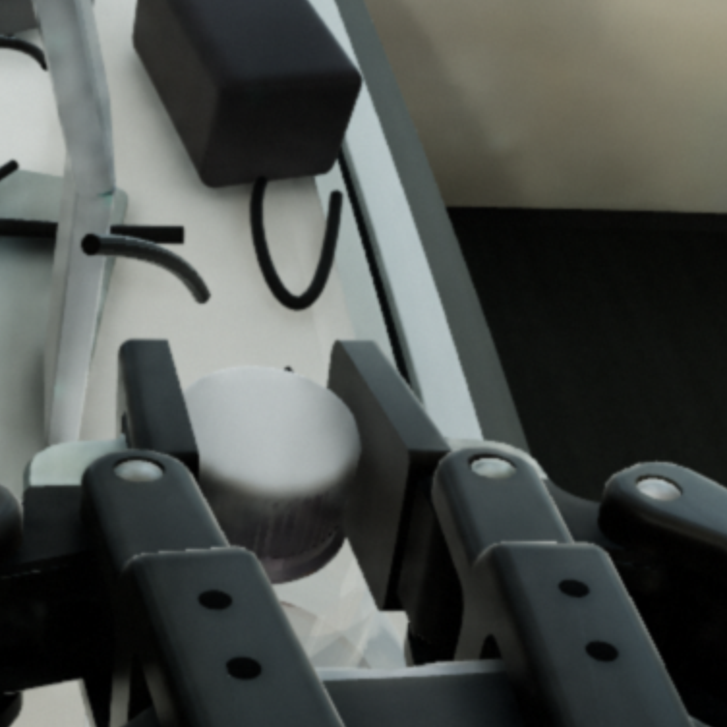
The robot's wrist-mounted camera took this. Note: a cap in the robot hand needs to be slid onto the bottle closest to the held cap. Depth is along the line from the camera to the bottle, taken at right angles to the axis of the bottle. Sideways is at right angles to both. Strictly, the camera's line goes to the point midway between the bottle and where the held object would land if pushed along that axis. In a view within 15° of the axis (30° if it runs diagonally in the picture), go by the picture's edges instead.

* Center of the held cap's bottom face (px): [249, 512]
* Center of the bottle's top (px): [302, 560]
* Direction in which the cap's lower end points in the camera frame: [-0.04, 0.80, 0.60]
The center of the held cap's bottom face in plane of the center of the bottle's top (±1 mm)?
No
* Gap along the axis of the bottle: 18.5 mm
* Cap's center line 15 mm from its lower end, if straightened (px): [267, 447]
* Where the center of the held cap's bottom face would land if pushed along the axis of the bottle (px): [230, 581]
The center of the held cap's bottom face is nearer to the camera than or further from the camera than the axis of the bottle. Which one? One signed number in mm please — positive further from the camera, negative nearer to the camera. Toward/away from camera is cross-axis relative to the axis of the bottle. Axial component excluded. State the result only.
-7.6
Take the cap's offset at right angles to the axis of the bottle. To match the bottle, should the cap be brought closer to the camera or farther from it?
Farther
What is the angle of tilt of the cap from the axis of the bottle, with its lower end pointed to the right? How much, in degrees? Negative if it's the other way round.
+3
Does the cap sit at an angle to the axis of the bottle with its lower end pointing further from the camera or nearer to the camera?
Nearer
